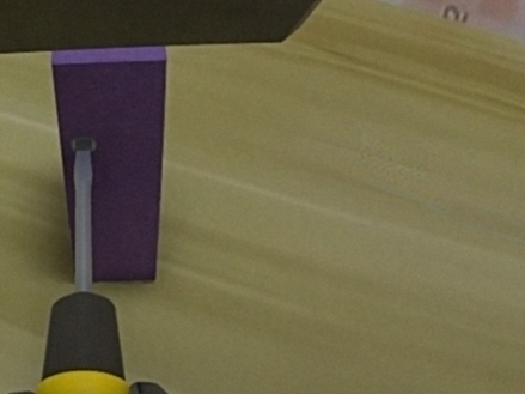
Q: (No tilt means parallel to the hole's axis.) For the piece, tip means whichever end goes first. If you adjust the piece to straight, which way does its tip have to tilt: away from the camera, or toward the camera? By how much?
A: Toward the camera, 2 degrees

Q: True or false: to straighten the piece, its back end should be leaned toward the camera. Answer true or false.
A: false

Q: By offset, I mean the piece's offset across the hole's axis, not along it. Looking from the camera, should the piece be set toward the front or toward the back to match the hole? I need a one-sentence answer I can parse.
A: It should be set toward the back.

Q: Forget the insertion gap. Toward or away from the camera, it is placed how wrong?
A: Too much toward the camera

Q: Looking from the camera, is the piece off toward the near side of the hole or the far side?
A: Near side
